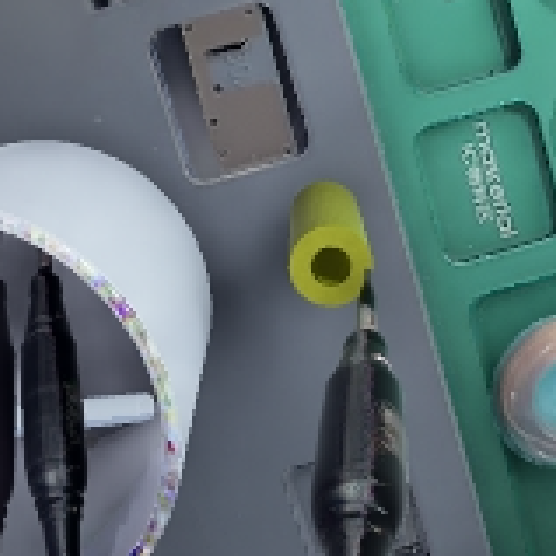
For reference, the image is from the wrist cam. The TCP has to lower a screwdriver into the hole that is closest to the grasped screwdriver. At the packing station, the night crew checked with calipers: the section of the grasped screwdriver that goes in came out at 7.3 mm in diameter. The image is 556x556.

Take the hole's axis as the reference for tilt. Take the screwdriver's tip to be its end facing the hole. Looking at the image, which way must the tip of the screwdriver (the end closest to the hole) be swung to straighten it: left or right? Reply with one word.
left
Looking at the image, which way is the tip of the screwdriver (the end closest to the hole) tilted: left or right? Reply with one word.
right
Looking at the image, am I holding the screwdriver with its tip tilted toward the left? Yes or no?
No
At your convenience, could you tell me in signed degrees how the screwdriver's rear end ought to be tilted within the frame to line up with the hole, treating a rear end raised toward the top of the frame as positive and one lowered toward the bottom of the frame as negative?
+7°
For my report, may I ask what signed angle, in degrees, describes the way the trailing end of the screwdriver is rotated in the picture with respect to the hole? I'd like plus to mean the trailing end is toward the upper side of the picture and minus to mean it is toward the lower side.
-7°
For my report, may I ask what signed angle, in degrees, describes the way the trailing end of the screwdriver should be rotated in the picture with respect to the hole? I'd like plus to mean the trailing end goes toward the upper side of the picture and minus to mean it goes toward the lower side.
+7°
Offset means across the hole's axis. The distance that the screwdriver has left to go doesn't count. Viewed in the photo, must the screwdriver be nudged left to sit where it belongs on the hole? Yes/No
Yes
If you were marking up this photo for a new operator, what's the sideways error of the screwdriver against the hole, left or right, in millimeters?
Right, 7.2 mm
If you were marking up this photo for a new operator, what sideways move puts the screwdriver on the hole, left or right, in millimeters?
Left, 7.2 mm
